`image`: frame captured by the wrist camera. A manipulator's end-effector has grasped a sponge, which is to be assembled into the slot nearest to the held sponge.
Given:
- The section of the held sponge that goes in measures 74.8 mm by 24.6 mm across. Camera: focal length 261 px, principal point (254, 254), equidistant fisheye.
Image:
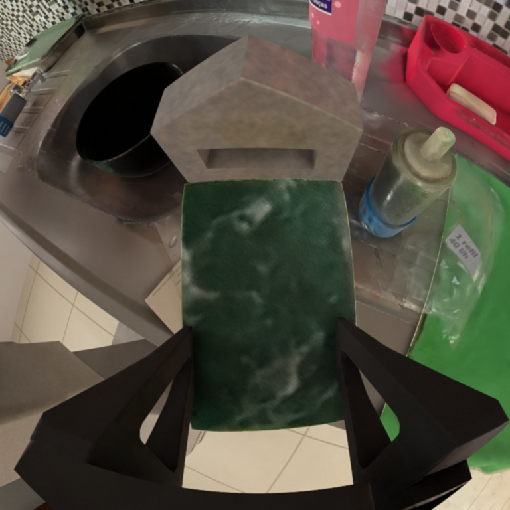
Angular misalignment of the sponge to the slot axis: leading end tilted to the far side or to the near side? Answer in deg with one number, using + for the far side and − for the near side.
-1
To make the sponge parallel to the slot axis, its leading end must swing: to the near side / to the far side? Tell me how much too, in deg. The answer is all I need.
far side, 1°
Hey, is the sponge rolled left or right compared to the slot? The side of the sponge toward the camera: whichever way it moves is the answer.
right
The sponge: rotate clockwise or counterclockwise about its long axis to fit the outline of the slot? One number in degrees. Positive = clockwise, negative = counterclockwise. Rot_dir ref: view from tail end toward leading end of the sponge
-7
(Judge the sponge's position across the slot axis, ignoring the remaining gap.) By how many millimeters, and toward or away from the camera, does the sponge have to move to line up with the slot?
31.0 mm away from the camera.
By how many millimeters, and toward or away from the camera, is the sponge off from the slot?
31.0 mm toward the camera.
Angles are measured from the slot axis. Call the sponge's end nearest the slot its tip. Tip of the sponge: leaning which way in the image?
Left
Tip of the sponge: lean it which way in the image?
Right
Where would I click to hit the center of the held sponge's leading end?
(263, 187)
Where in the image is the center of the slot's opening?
(257, 158)
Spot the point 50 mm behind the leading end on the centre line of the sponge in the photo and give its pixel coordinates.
(267, 290)
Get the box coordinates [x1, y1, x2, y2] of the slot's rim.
[196, 149, 317, 169]
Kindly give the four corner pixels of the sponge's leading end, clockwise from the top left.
(184, 180), (341, 178), (327, 196), (194, 199)
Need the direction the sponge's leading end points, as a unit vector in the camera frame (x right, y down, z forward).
[-0.04, -0.99, 0.16]
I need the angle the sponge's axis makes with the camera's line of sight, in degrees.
66°
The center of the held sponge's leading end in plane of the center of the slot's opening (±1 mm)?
no
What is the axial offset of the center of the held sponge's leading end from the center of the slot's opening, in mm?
35.5 mm
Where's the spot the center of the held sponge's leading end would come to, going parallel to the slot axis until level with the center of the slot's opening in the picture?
(266, 130)
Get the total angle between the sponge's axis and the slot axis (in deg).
6°
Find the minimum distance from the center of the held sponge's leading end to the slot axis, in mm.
31.3 mm
